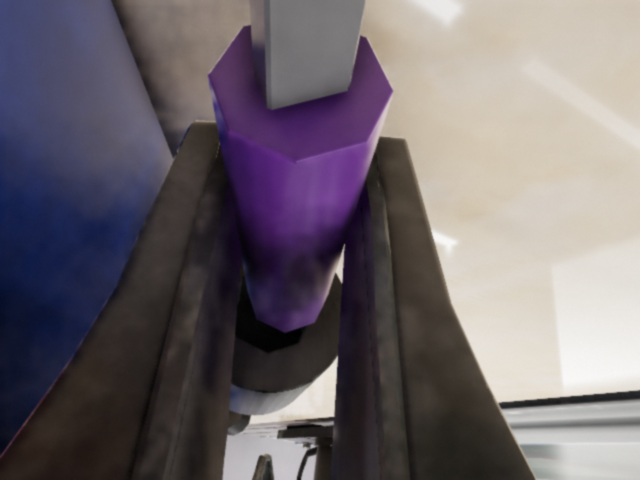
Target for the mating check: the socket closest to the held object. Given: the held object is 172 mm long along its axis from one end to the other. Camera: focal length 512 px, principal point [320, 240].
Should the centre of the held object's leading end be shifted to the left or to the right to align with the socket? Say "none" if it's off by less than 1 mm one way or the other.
left
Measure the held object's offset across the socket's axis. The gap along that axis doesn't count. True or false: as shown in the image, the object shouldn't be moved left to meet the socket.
False
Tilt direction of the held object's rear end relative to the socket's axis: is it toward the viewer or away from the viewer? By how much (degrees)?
toward, 3.9 deg
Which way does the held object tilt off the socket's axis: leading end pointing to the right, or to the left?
right
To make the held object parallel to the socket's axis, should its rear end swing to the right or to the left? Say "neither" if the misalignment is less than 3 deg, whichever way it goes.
right
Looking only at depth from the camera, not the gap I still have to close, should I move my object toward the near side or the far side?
Toward the near side.
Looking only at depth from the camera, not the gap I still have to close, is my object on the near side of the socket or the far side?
It's on the far side.
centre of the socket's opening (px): [271, 308]
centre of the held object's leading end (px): [287, 293]
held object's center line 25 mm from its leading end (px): [291, 243]
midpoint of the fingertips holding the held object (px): [294, 191]
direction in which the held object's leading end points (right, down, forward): [-0.08, 0.38, 0.92]
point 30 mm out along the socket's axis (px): [291, 246]
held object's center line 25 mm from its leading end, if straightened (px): [309, 238]
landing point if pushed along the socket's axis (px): [284, 300]
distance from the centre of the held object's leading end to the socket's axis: 3 mm
